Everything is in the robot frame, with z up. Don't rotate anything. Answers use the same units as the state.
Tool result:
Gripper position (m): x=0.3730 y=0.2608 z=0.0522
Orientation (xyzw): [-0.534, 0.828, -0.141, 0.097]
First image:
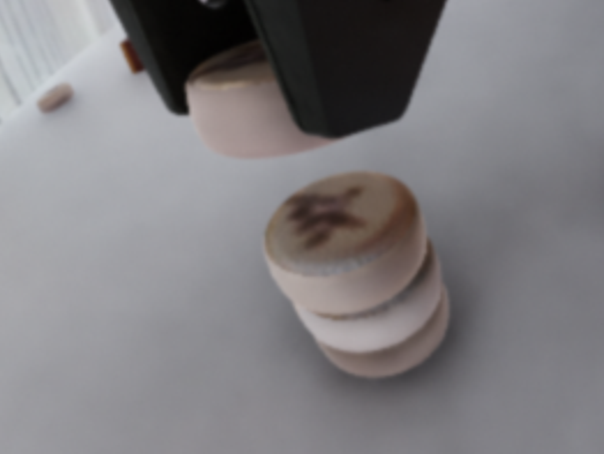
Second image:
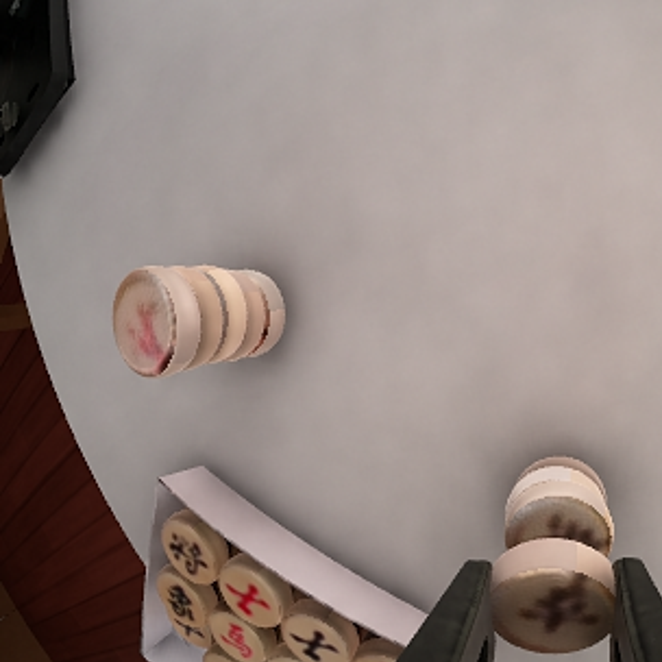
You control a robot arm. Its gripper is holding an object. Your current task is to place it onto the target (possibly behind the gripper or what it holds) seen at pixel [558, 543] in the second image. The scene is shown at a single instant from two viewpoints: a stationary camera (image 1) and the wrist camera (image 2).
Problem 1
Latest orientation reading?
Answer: [-0.534, 0.828, -0.141, 0.097]
